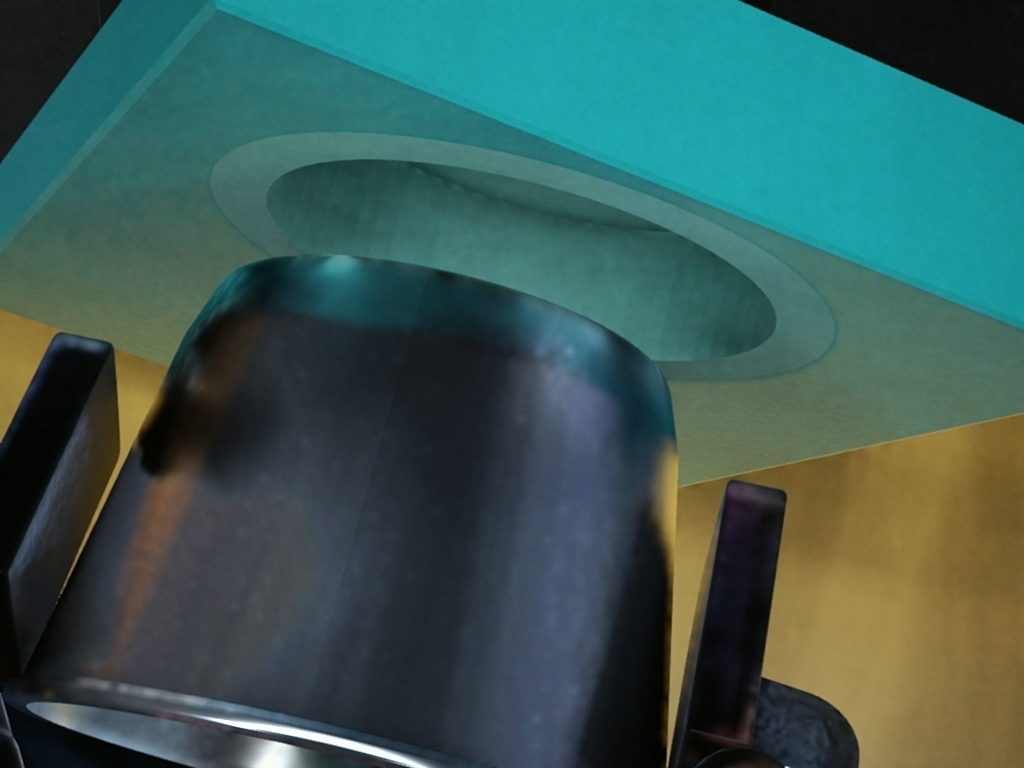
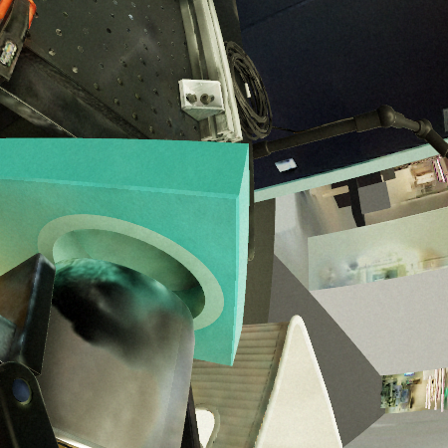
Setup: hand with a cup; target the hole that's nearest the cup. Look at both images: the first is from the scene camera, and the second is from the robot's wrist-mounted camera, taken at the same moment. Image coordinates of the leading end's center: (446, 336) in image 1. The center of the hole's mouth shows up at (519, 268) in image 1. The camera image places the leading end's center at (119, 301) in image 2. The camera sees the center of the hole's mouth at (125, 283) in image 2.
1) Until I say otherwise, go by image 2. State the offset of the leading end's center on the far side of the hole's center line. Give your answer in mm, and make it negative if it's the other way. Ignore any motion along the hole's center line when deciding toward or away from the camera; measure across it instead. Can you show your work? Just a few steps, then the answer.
Image 2: leading end at (119, 301), hole at (125, 283)
Image 1: leading end at (446, 336), hole at (519, 268)
Let g be the gap along the axis, d the offset away from image 2's camera, and s the offset to the right in image 2
s ≈ 0.7 mm
In image 2 it looks 7.1 mm out along the axis: 0.89 g + 0.46 d = 7.1
In image 1 it looks -6.6 mm across the axis (right is positive): 0.72 d + 0.69 s = -6.6
Solving: g = 13.1 mm, d = -9.8 mm
Answer: -9.8
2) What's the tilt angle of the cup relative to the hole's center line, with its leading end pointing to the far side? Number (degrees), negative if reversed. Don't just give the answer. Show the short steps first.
If it were straight, the cup would be seen about 65° from end-on
It's seen about 66° from end-on
Its back end leans 66 - 65 = 1° to the far side, so its leading end points to the near side
Answer: -1
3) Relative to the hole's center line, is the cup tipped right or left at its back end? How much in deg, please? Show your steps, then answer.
Leading end at (119, 301)
50 mm back along its center line: (64, 426)
If it were straight, that would be at (60, 424)
The difference has a component of 4.0 px right
At about 3.1 px/mm, that's 4.0 / 3.1 = 1.3 mm
Its back end leans asin(1.3 / 50) = 1° that way, so its leading end points left
Answer: 1° right
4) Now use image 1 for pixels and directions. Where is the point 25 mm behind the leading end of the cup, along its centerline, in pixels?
(399, 529)
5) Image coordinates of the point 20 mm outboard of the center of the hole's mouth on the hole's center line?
(480, 415)
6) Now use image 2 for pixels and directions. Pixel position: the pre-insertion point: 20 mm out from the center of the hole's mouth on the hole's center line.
(106, 325)
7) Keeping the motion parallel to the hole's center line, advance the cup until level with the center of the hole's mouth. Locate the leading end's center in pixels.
(131, 273)
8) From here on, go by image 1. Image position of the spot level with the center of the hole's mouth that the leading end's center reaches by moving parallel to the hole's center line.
(473, 239)
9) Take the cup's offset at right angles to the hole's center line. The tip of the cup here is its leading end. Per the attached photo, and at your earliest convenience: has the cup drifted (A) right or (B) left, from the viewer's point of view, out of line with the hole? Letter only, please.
B
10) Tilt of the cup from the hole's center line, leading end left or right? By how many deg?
1° left
